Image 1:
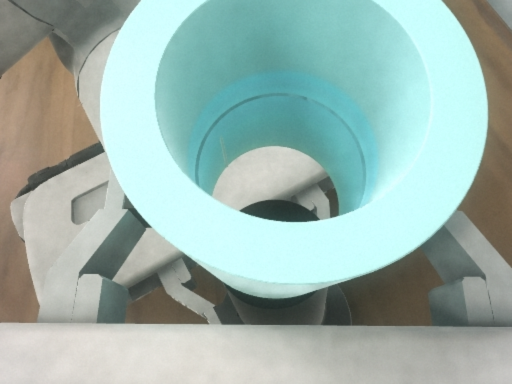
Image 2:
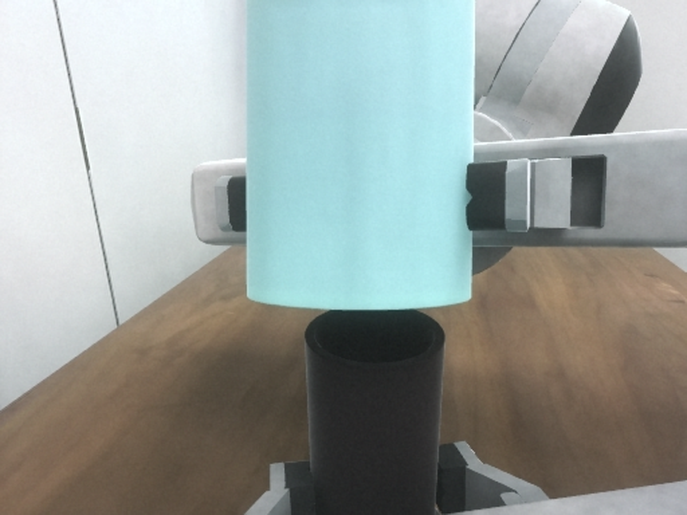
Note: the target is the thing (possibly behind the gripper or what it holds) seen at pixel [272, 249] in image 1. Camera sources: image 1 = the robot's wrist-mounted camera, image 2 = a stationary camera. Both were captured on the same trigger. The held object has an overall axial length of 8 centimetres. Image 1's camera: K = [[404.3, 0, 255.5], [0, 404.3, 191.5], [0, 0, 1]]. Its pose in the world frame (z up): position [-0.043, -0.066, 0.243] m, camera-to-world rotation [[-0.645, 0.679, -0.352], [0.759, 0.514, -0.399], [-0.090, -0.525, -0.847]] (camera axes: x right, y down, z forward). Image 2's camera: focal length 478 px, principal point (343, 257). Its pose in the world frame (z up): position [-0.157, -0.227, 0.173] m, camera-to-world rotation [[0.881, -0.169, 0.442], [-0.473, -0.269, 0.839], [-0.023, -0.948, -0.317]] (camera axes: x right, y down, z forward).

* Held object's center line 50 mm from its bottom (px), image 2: (358, 120)
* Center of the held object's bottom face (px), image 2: (358, 294)

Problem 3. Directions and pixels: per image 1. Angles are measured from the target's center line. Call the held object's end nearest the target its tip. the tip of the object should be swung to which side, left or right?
right

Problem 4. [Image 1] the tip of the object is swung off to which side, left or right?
left
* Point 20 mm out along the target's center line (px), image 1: (269, 225)

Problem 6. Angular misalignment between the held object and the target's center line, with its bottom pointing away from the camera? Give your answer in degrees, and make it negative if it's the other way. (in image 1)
+16
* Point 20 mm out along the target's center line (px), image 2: (374, 271)
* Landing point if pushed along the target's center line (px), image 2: (358, 343)
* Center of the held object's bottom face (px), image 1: (274, 205)
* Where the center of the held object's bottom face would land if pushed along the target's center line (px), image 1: (276, 226)
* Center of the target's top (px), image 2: (374, 330)
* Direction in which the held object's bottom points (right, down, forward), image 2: [0.00, 1.00, 0.04]

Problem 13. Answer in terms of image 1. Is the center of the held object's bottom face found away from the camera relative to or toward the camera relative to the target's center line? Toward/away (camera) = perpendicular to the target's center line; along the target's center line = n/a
Away

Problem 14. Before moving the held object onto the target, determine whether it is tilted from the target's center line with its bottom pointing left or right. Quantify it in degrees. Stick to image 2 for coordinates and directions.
Left, 1°
